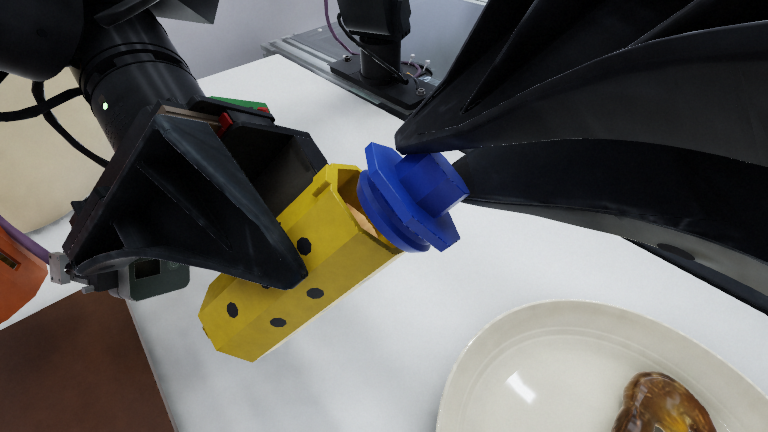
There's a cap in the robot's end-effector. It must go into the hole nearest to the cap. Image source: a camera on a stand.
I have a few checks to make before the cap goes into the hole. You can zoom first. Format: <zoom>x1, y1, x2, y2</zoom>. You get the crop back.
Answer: <zoom>280, 110, 510, 340</zoom>
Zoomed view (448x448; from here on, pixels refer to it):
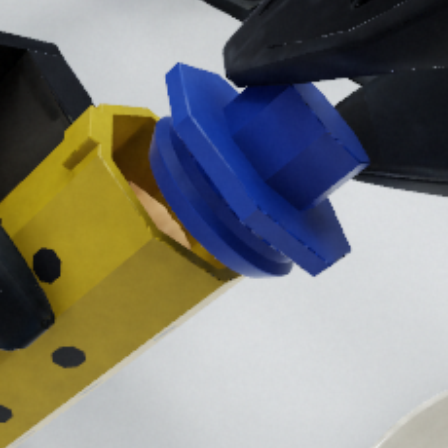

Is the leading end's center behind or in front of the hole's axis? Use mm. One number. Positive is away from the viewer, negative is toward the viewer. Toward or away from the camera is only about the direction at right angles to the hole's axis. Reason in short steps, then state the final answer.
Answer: Leading end at (211, 206), hole at (182, 187)
Gap along the axis ≈ 6.9 mm
Pushed straight in, it lands at (187, 226)
Its miss has a component of 21.4 px toward the viewer
Scale that way ≈ 1.96 px/mm
Offset = 21.4 / 1.96 = 10.9 mm
So: -10.9

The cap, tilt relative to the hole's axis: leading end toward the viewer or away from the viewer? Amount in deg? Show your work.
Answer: If it were straight, the cap would be seen about 67° from end-on
It's seen about 70° from end-on
Its tail end leans 70 - 67 = 3° away from the viewer, so its leading end points toward the viewer
So: toward, 3°

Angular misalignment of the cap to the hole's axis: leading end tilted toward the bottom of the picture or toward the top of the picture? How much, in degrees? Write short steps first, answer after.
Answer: Leading end at (211, 206)
20 mm back along its center line: (288, 142)
If it were straight, that would be at (288, 143)
The difference has a component of 0.6 px toward the top of the picture
At about 5.35 px/mm, that's 0.6 / 5.35 = 0.1 mm
Its tail end leans asin(0.1 / 20) = 0° that way
So: 0°

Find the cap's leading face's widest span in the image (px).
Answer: 182 px

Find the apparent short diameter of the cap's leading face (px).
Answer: 64 px

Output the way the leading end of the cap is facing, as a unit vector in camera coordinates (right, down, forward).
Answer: [-0.72, 0.60, 0.36]
